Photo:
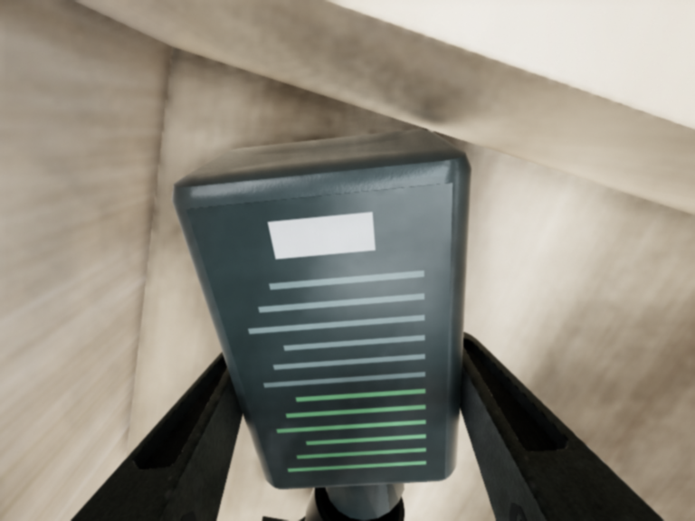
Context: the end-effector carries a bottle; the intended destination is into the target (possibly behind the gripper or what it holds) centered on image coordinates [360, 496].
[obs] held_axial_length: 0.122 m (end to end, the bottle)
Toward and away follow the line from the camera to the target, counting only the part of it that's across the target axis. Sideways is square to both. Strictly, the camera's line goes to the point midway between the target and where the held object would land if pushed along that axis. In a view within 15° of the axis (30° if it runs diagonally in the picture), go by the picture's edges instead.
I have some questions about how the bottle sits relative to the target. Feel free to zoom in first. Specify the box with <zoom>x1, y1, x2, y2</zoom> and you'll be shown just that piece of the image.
<zoom>210, 141, 590, 521</zoom>
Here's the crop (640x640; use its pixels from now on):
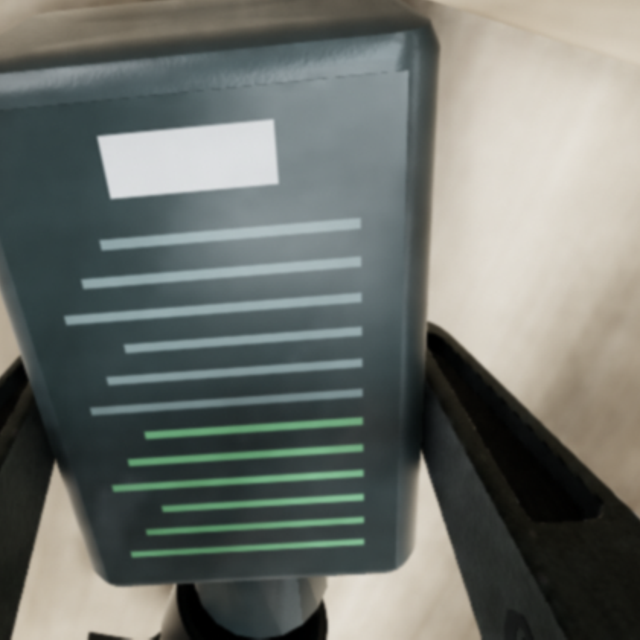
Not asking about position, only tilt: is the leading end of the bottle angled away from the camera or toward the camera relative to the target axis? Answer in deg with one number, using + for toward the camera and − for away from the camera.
-15
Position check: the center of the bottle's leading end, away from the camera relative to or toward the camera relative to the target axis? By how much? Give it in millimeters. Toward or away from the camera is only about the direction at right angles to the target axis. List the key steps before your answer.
Leading end at [261, 565], target at [253, 598]
Gap along the axis ≈ 8.6 mm
Pushed straight in, it lands at [250, 590]
Its miss has a component of 4.8 px away from the camera
Scale that way ≈ 3.8 px/mm
Offset = 4.8 / 3.8 = 1.3 mm
=> away, 1.3 mm
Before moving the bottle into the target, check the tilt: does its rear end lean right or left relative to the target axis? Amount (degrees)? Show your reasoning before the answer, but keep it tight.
Leading end at [261, 565]
50 mm back along its center line: [239, 401]
If it were straight, that would be at [334, 388]
The difference has a component of 79.6 px left
At about 5.25 px/mm, that's 79.6 / 5.25 = 15.2 mm
Its rear end leans asin(15.2 / 50) = 18° that way, so its leading end points right
=> left, 18 degrees
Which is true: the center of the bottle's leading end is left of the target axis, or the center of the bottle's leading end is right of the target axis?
left
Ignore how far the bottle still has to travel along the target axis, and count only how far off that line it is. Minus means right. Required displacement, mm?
-1.3 mm
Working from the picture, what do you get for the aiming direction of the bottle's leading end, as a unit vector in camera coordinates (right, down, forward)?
[0.10, 0.89, 0.45]
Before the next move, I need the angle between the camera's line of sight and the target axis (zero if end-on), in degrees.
40 degrees
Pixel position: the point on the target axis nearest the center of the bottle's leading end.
[264, 572]
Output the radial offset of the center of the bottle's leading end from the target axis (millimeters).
1.8 mm
